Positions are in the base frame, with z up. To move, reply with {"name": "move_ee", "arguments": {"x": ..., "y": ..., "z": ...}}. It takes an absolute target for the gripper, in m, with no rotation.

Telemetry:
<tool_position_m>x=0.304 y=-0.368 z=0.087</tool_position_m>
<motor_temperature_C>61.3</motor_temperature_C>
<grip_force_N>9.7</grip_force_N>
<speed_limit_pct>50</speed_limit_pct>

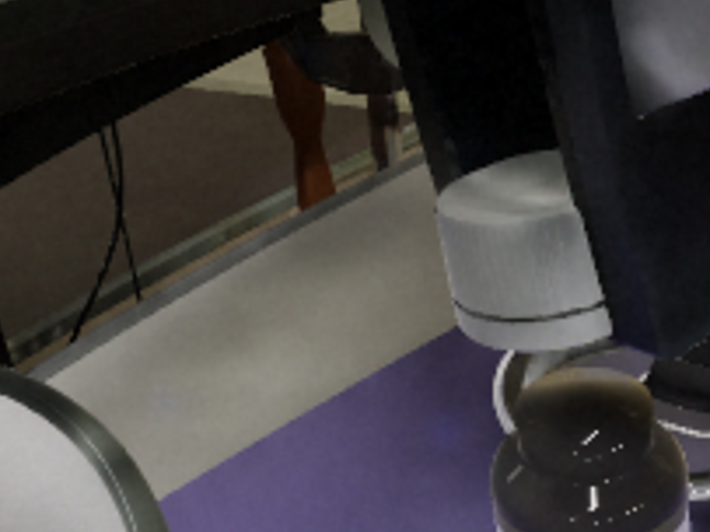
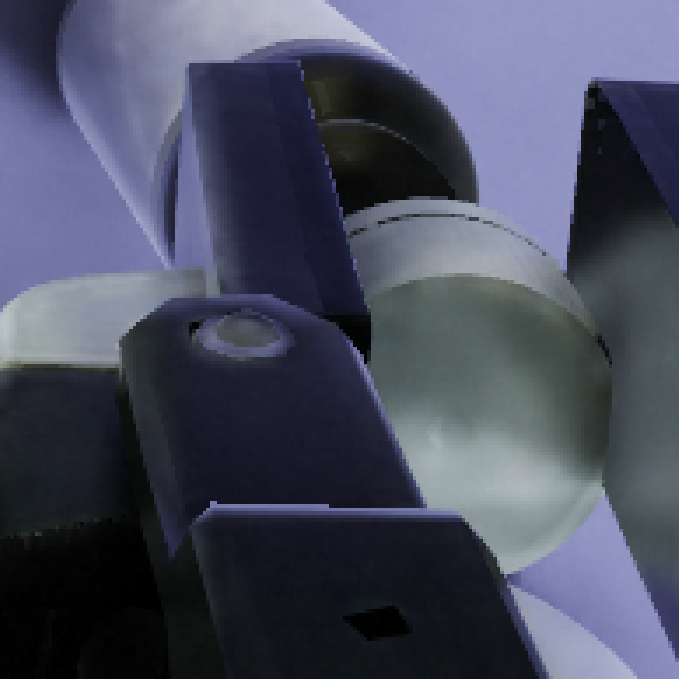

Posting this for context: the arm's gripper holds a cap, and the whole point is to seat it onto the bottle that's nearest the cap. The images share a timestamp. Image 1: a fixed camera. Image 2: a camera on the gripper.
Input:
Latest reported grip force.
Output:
9.7 N
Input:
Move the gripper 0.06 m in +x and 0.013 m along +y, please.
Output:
{"name": "move_ee", "arguments": {"x": 0.364, "y": -0.355, "z": 0.087}}
